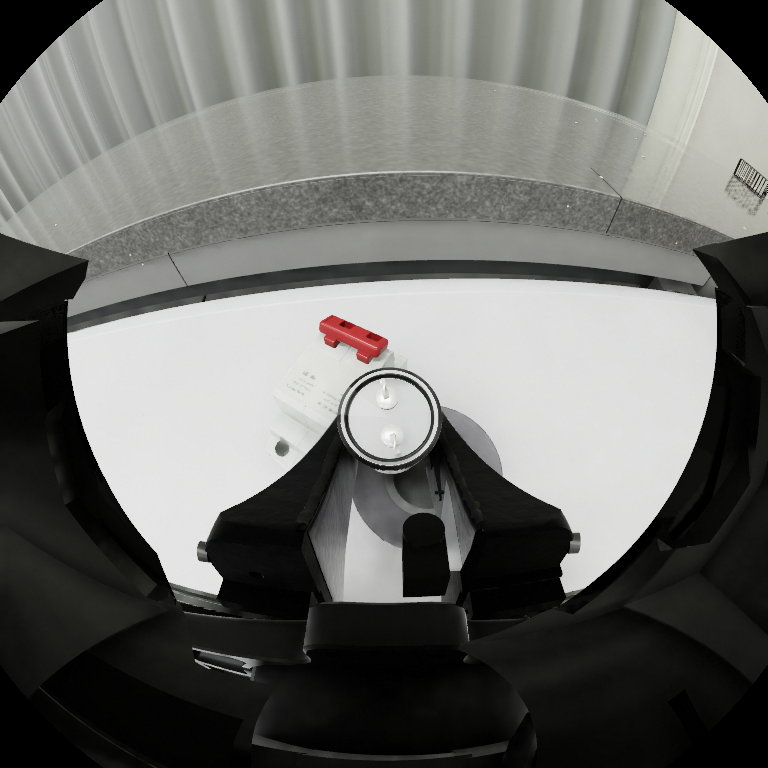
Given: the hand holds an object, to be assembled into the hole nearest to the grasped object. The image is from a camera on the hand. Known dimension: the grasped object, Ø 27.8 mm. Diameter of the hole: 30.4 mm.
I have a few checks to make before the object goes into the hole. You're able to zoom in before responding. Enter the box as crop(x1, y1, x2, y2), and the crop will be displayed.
crop(260, 290, 510, 540)
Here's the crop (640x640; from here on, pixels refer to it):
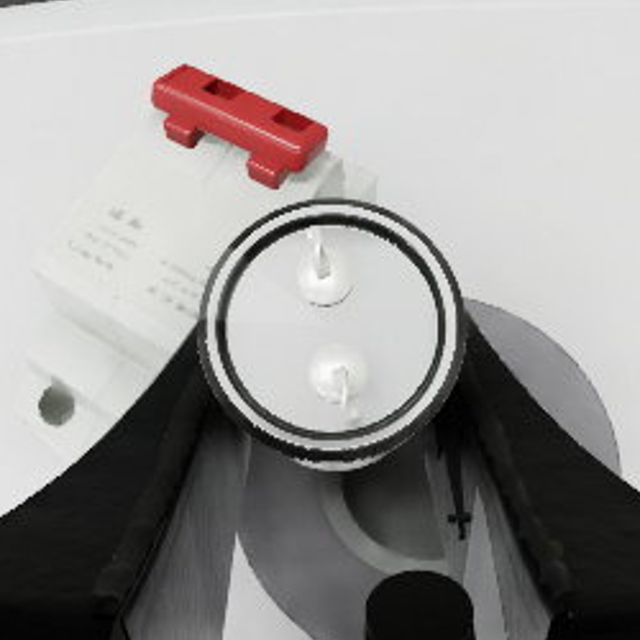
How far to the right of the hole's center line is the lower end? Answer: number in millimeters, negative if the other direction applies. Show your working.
Lower end at (335, 379), hole at (429, 472)
Gap along the axis ≈ 18.7 mm
Pushed straight in, it lands at (337, 416)
Its miss has a component of 99.6 px to the left
Scale that way ≈ 5.84 px/mm
Offset = 99.6 / 5.84 = 17.1 mm
So: -17.1
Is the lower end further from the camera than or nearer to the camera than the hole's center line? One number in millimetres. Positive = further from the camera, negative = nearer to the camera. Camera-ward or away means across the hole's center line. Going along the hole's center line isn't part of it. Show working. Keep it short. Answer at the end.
Lower end at (335, 379), hole at (429, 472)
Gap along the axis ≈ 18.7 mm
Pushed straight in, it lands at (337, 416)
Its miss has a component of 43.2 px further from the camera
Scale that way ≈ 5.58 px/mm
Offset = 43.2 / 5.58 = 7.7 mm
So: 7.7
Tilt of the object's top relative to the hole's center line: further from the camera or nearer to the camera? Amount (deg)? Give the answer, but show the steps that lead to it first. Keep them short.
If it were straight, the object would be seen about 20° from end-on
It's seen about 7° from end-on
Its top leans 20 - 7 = 13° nearer to the camera, so its lower end points further from the camera
So: 13° nearer
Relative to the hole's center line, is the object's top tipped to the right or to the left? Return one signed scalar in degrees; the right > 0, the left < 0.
2
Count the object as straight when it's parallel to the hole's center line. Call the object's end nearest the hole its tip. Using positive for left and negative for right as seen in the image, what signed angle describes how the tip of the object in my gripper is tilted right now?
2°
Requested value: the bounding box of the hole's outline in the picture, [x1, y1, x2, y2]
[340, 388, 517, 560]
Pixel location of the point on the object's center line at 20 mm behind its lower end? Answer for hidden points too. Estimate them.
(333, 360)
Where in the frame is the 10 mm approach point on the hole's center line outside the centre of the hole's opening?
(435, 457)
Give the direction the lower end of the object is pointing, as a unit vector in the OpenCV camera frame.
[0.03, 0.29, 0.96]
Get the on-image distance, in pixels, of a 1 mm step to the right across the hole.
5.9
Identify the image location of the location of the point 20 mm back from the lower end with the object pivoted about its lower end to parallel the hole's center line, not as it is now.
(332, 327)
